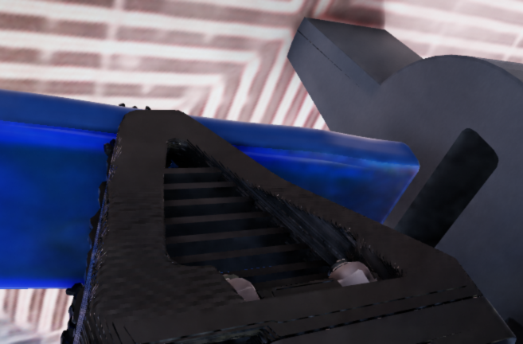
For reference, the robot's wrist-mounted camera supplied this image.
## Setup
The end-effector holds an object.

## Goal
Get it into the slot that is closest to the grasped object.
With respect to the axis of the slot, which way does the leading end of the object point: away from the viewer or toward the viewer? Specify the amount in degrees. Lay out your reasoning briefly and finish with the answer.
Leading end at (374,218)
50 mm back along its center line: (225,209)
If it were straight, that would be at (235,231)
The difference has a component of 10.3 px away from the viewer
At about 1.83 px/mm, that's 10.3 / 1.83 = 5.6 mm
Its rear end leans asin(5.6 / 50) = 6° that way, so its leading end points toward the viewer
Answer: toward, 6 deg
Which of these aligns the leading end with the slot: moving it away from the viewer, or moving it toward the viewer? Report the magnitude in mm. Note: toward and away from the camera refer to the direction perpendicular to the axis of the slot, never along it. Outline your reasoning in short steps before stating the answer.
Leading end at (374,218), slot at (433,211)
Gap along the axis ≈ 23.9 mm
Pushed straight in, it lands at (426,213)
Its miss has a component of 6.5 px away from the viewer
Scale that way ≈ 2.28 px/mm
Offset = 6.5 / 2.28 = 2.9 mm
Answer: toward, 2.9 mm
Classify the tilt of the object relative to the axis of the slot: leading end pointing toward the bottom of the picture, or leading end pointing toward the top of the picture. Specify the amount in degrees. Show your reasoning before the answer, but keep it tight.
Leading end at (374,218)
50 mm back along its center line: (225,209)
If it were straight, that would be at (235,231)
The difference has a component of 23.0 px toward the top of the picture
At about 3.73 px/mm, that's 23.0 / 3.73 = 6.2 mm
Its rear end leans asin(6.2 / 50) = 7° that way, so its leading end points toward the bottom of the picture
Answer: down, 7 deg
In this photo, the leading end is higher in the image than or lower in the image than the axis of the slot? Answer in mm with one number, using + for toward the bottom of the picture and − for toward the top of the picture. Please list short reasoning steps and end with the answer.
Leading end at (374,218), slot at (433,211)
Gap along the axis ≈ 23.9 mm
Pushed straight in, it lands at (426,213)
Its miss has a component of 1.8 px toward the bottom of the picture
Scale that way ≈ 3.01 px/mm
Offset = 1.8 / 3.01 = 0.6 mm
Answer: 0.6
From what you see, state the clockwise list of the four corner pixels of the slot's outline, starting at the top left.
(467,122), (502,159), (402,289), (377,252)
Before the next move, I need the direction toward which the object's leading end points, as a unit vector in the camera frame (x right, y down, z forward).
[0.88, 0.08, 0.47]
